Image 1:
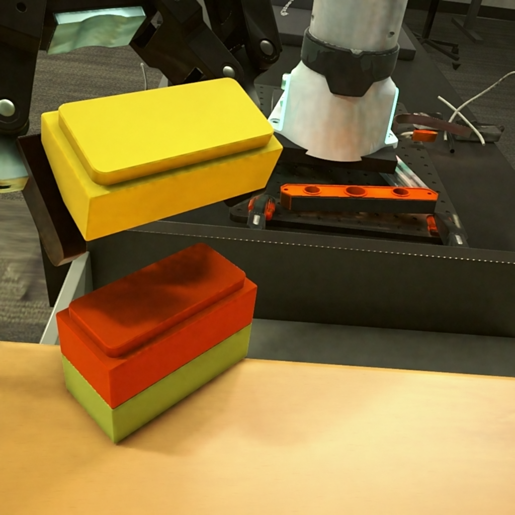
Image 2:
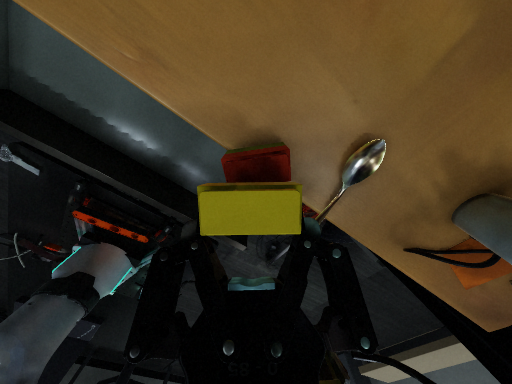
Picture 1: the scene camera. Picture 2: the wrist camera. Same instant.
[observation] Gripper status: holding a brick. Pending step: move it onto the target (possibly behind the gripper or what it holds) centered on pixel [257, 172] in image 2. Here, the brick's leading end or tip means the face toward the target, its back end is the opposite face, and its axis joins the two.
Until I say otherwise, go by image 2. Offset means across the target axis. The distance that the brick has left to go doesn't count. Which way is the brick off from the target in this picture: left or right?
left
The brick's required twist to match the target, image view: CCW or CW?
CCW
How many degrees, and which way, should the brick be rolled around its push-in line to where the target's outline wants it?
7.6° counterclockwise.
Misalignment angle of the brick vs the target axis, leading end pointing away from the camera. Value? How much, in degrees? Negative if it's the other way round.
+19.3
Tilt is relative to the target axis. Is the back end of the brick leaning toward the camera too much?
Yes
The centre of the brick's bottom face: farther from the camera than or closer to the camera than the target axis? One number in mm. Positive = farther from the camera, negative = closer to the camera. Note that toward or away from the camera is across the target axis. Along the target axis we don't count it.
+10.8
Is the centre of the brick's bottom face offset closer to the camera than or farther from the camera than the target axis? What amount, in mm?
Farther, 10.8 mm
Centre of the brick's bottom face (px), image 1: (160, 175)
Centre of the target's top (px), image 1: (162, 288)
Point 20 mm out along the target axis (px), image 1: (163, 241)
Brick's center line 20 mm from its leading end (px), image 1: (171, 129)
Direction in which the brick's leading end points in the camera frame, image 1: [-0.30, 0.56, 0.77]
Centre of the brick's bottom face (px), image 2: (251, 203)
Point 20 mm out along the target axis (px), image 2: (257, 181)
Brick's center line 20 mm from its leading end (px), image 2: (250, 211)
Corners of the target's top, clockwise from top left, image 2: (222, 162), (288, 153), (289, 181), (229, 189)
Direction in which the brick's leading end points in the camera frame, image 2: [0.00, -0.15, 0.99]
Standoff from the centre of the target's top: 37.6 mm
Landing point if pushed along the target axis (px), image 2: (252, 182)
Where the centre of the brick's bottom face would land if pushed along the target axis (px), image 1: (159, 267)
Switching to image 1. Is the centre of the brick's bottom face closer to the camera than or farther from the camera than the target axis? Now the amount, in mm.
Farther, 11.6 mm
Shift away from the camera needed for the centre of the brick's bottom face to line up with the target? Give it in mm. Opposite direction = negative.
-11.6
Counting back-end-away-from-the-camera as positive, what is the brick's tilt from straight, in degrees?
-17.0 degrees
